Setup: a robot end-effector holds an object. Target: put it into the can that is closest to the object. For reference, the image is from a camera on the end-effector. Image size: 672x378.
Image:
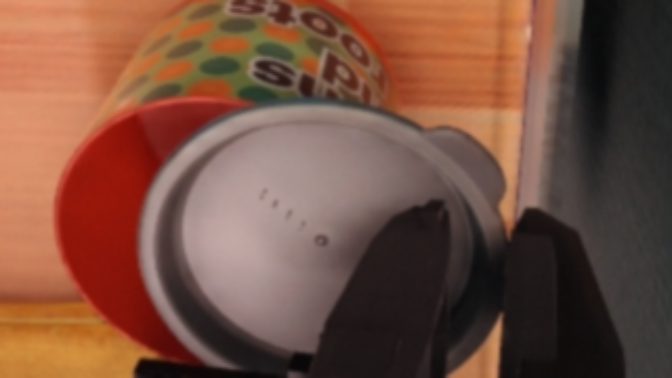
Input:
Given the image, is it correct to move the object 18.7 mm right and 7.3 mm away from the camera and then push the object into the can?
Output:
Not yet. That move goes the wrong way. Move the object 18.7 mm left and 7.3 mm away from the camera. Then guide it straight in.
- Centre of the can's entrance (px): (219, 246)
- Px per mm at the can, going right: 5.4
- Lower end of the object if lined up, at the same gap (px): (217, 250)
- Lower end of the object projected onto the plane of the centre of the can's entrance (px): (325, 240)
